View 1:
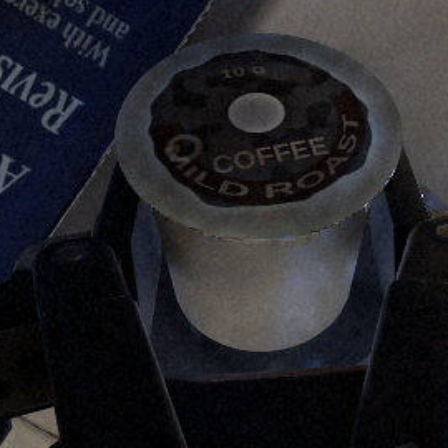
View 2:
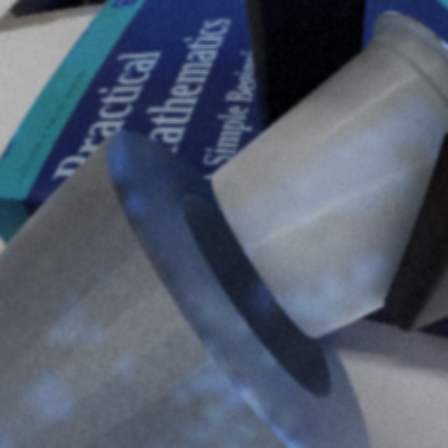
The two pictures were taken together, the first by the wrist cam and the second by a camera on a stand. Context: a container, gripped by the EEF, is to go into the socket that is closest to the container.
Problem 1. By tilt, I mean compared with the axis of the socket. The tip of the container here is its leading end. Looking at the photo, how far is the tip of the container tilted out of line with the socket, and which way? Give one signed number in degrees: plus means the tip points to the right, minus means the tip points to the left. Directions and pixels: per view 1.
-4°
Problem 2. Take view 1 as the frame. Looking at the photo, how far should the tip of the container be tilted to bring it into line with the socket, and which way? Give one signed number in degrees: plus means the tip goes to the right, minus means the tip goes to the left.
4°
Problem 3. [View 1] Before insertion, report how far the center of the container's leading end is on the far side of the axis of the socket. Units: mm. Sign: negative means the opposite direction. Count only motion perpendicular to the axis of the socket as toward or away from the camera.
-0.1
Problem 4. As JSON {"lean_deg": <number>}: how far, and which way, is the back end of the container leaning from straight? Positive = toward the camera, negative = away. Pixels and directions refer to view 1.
{"lean_deg": -2}
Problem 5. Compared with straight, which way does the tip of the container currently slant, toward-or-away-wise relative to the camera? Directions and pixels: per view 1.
Toward the camera
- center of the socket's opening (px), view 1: (291, 284)
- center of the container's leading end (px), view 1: (262, 277)
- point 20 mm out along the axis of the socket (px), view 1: (286, 228)
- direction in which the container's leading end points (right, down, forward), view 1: [0.00, 0.66, 0.75]
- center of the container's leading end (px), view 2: (266, 255)
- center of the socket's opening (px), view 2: (264, 290)
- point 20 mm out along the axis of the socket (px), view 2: (348, 229)
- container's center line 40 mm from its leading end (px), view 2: (435, 146)
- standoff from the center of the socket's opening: 3.9 mm
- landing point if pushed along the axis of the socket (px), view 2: (250, 266)
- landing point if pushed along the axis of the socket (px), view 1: (263, 287)
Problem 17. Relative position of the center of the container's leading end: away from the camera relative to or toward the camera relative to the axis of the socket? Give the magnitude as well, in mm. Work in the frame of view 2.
away, 2.6 mm
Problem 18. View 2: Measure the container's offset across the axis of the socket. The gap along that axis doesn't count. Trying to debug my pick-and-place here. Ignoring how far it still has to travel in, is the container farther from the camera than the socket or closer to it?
Farther
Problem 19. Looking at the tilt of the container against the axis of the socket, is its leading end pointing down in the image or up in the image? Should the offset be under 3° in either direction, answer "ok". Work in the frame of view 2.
up
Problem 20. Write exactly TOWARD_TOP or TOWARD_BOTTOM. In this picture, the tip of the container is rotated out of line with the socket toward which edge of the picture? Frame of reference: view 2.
TOWARD_TOP
